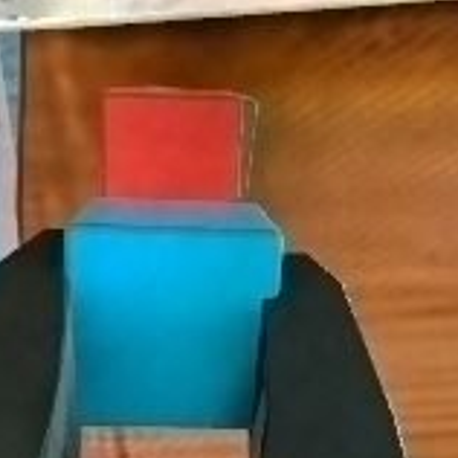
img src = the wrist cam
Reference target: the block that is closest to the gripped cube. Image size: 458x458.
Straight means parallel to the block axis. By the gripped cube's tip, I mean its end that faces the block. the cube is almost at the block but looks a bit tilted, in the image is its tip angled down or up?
its tip is angled down.
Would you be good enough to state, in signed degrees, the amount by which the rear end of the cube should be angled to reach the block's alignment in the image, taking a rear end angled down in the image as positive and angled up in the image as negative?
+3°
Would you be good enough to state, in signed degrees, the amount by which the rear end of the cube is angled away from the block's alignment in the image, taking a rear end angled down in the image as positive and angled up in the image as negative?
-3°
